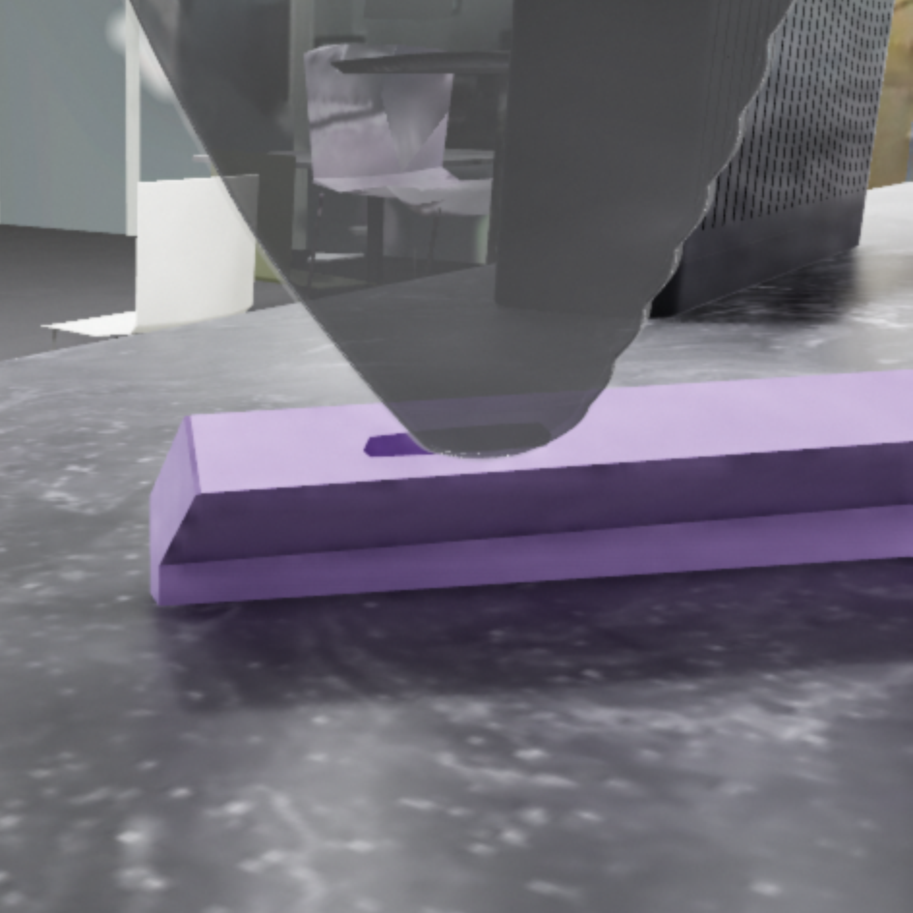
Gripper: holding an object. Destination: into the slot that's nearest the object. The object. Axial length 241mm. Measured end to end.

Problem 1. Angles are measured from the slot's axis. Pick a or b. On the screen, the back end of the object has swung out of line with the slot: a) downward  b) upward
b

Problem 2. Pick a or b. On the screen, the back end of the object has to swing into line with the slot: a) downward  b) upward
a

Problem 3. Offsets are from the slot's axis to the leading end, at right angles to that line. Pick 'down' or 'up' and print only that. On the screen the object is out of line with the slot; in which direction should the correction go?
up

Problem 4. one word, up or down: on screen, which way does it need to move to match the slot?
up

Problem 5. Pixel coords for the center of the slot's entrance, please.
(458, 439)

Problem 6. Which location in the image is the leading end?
(502, 456)

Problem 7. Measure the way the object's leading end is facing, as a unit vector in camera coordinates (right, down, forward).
[0.20, 0.50, 0.84]

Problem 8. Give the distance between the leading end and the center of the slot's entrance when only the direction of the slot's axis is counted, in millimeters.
3.2

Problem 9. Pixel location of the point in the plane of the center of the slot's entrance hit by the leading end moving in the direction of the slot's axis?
(493, 465)

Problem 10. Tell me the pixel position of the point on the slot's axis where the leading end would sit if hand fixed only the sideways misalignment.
(466, 430)

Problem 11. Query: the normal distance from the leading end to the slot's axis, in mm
5.3
